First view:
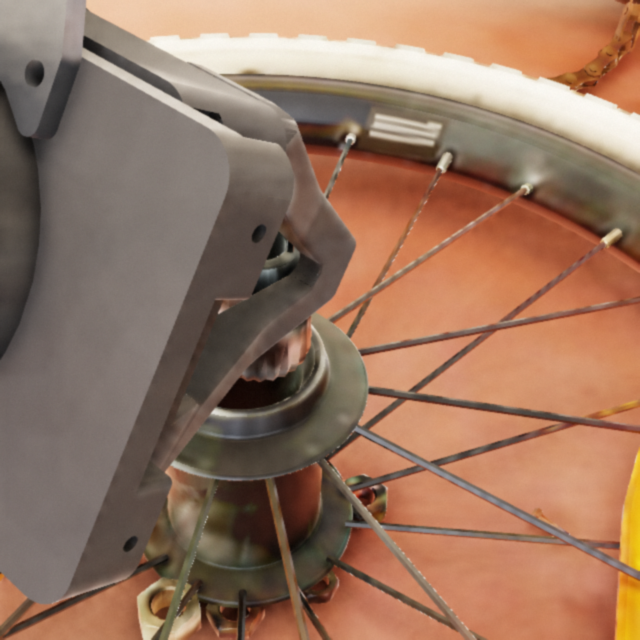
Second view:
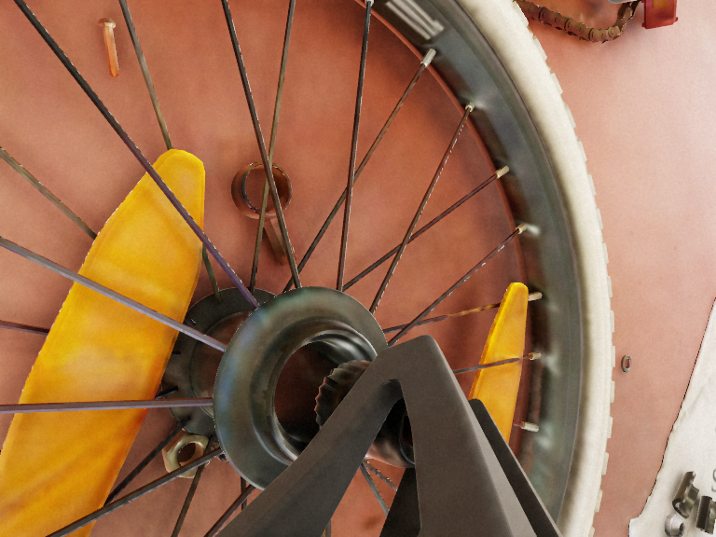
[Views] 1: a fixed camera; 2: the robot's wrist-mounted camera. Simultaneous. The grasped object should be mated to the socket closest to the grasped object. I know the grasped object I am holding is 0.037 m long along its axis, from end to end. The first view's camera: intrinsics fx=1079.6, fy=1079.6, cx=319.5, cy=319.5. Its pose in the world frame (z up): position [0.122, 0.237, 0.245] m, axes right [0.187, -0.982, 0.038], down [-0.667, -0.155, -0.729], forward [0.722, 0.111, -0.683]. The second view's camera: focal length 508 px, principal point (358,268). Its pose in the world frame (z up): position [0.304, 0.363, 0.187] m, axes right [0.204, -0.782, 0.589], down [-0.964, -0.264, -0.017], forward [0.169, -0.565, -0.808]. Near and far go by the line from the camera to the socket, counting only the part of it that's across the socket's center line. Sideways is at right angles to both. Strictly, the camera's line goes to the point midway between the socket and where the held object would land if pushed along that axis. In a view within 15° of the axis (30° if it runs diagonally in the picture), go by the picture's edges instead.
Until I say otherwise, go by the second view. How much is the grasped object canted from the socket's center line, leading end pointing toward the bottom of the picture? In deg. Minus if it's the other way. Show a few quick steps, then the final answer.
Leading end at (347,402)
20 mm back along its center line: (395,417)
If it were straight, that would be at (395,418)
The difference has a component of 1.5 px toward the top of the picture
At about 4.28 px/mm, that's 1.5 / 4.28 = 0.4 mm
Its rear end leans asin(0.4 / 20) = 1° that way, so its leading end points toward the bottom of the picture
Final answer: 1
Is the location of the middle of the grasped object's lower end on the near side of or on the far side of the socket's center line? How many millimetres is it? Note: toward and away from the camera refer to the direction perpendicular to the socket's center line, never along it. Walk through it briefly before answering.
The second view: leading end at (347,402), socket at (331,395)
The first view: leading end at (258,349), socket at (242,352)
Let g be the gap along the axis, d the offset away from the second view's camera, and s the offset downward in the second view
s ≈ 0.3 mm
In the second view it looks 5.0 mm out along the axis: 0.58 g + 0.82 d = 5.0
In the first view it looks 0.7 mm out along the axis: 0.71 g - 0.27 d - 0.65 s = 0.7
Solving: g = 2.8 mm, d = 4.1 mm
Final answer: 4.1 mm to the far side
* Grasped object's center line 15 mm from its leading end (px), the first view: (258,299)
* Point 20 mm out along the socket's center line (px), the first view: (241,287)
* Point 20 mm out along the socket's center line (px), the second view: (376,410)
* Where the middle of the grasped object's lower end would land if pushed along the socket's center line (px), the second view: (341,400)
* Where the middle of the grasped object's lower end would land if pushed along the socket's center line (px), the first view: (258,358)
